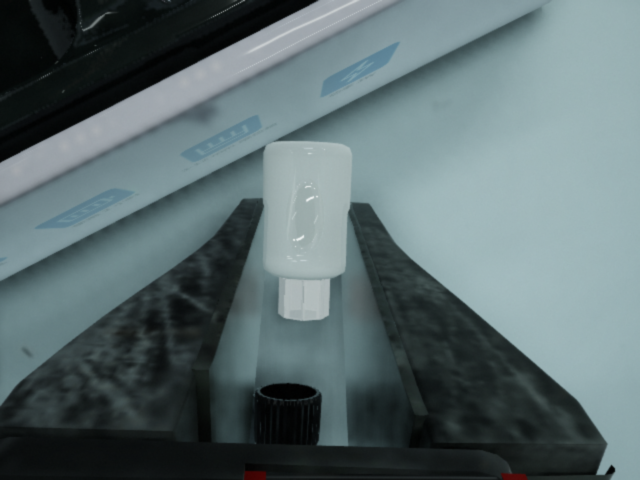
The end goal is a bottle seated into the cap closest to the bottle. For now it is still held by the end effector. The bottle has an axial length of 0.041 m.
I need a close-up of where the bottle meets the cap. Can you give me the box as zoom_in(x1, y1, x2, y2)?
zoom_in(100, 140, 440, 480)
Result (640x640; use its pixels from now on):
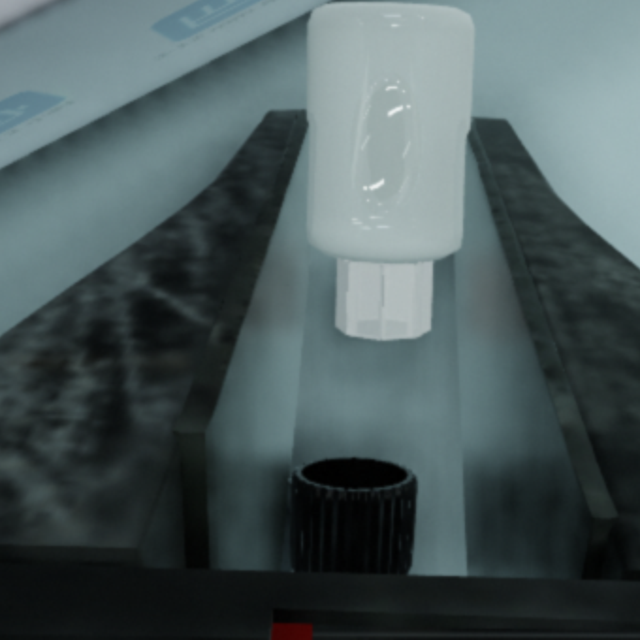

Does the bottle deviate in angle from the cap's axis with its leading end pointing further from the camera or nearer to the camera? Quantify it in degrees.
further, 6 degrees
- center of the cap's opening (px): (354, 473)
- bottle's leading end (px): (383, 328)
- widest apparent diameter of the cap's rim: 107 px
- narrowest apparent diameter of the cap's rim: 30 px
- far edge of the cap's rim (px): (355, 458)
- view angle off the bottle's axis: 76 degrees
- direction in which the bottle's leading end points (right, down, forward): [-0.03, 0.99, 0.11]

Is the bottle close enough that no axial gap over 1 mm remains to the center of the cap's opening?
no
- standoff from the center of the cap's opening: 18.8 mm
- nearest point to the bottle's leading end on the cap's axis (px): (360, 327)
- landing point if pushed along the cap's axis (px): (377, 473)
